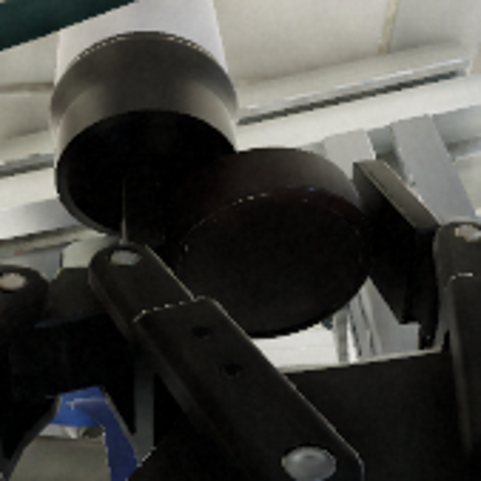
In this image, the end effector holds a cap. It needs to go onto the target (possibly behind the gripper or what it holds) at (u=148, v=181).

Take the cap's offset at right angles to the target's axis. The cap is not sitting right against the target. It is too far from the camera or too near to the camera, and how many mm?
Too far from the camera, by 13 mm.

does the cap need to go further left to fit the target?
yes

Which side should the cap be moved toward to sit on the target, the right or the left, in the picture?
left

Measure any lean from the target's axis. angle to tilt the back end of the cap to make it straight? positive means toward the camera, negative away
-7°

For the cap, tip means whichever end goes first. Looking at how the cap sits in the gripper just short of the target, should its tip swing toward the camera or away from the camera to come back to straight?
Its tip should swing 7° toward the camera.

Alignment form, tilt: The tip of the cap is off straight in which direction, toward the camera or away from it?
The tip is off straight by 7° away from the camera.
